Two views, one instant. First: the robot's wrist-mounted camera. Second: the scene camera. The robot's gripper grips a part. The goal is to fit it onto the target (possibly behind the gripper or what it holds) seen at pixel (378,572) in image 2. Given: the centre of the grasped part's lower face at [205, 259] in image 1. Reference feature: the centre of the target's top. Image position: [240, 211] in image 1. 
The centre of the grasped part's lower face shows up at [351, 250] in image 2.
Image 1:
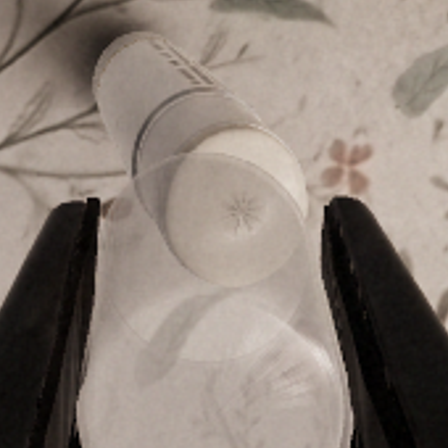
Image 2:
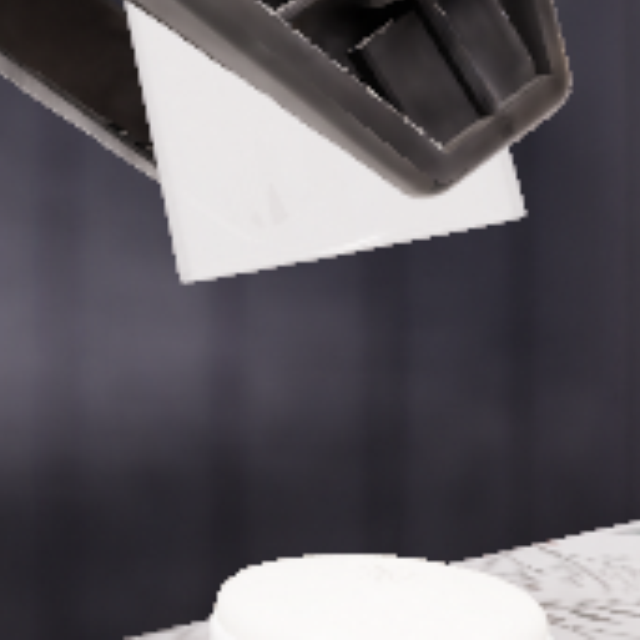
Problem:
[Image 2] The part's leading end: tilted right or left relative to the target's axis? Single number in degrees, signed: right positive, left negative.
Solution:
13

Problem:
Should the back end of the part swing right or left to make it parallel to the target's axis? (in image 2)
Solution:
right

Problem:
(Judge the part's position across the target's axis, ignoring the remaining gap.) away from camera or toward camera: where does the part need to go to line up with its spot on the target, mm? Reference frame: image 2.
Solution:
toward camera, 10.7 mm

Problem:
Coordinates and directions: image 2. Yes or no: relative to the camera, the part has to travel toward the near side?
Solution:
Yes

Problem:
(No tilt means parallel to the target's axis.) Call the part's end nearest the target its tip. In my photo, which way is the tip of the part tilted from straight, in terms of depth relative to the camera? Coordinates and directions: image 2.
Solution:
Toward the camera
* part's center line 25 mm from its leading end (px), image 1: [214, 420]
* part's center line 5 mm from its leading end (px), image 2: [335, 185]
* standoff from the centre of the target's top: 21.4 mm
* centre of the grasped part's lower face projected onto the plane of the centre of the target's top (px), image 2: [352, 533]
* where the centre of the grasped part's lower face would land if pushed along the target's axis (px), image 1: [170, 197]
